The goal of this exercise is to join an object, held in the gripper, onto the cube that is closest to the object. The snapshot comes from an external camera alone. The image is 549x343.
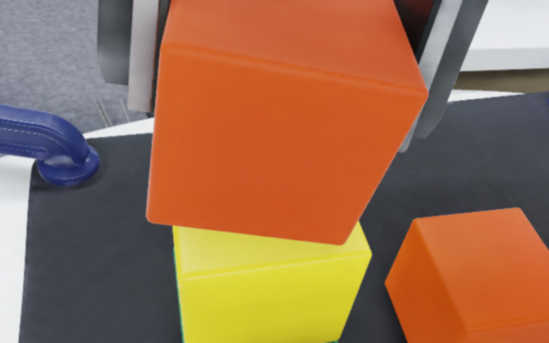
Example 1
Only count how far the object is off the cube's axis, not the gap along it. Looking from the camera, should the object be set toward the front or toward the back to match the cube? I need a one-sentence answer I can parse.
It should be set toward the front.
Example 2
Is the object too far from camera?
Yes
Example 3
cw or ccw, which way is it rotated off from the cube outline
cw
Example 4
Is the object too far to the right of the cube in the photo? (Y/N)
N
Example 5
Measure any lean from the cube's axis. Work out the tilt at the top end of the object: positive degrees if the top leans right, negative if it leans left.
+9°
